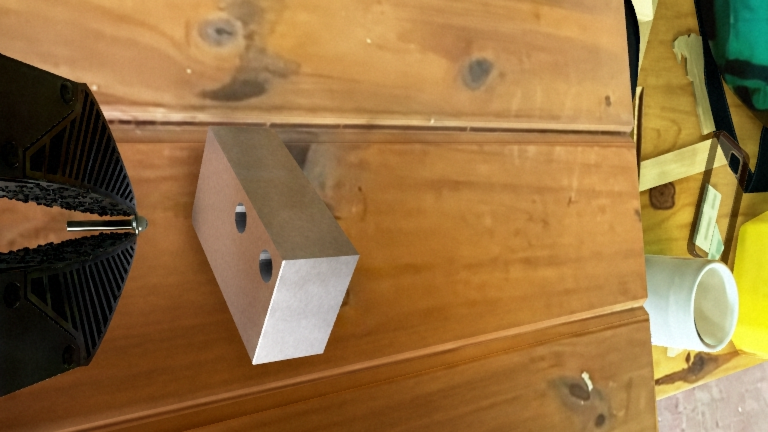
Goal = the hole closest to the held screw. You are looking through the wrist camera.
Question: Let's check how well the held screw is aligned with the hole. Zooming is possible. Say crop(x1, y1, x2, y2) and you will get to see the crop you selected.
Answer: crop(30, 80, 310, 360)
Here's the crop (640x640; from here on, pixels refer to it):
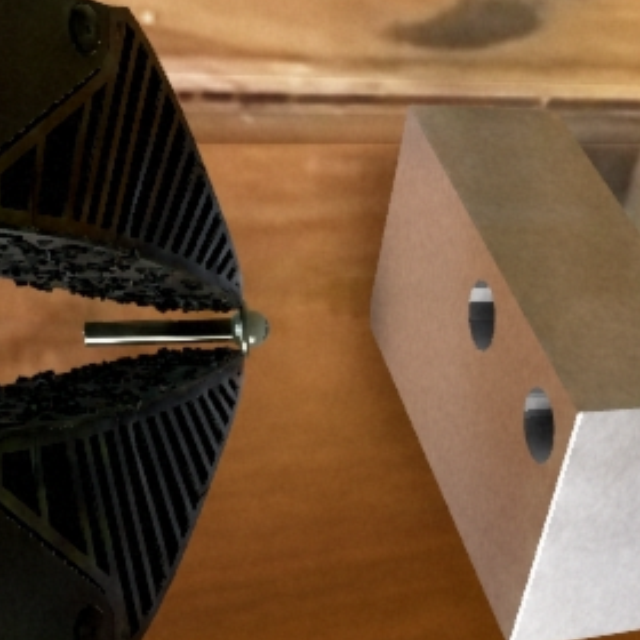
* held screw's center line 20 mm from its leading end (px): (107, 333)
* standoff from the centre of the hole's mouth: 33 mm

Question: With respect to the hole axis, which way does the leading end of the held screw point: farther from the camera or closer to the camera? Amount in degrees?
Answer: closer, 12.1 degrees

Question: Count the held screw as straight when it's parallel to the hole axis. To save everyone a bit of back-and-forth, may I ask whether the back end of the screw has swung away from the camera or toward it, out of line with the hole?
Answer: Away
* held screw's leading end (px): (269, 327)
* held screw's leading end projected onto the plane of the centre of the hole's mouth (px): (500, 320)
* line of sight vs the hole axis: 69.1 degrees

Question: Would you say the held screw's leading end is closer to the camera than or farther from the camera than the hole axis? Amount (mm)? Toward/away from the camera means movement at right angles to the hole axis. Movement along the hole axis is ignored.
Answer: closer, 7 mm

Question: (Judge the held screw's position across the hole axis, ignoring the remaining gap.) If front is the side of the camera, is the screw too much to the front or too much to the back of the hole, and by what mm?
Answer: Too much to the front, 7 mm.
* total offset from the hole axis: 7 mm
